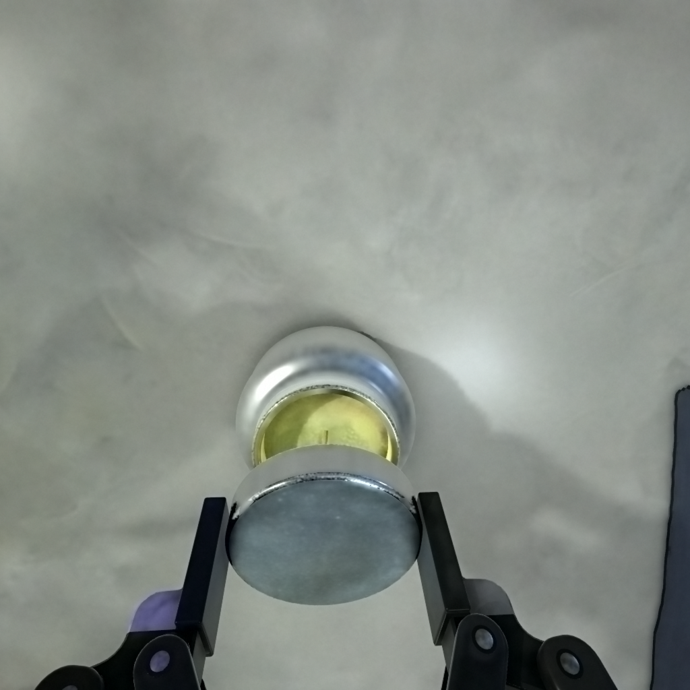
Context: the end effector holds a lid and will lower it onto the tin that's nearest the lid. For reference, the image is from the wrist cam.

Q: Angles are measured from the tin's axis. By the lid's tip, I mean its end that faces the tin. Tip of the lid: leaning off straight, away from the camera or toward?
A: Toward
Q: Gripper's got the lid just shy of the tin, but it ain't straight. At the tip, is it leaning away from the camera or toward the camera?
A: Toward
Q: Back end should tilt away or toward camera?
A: toward
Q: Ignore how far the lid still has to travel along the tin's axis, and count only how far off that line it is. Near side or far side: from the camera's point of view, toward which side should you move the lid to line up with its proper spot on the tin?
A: Near side
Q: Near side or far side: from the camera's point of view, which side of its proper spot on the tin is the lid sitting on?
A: Far side
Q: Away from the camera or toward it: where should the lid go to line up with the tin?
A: Toward it
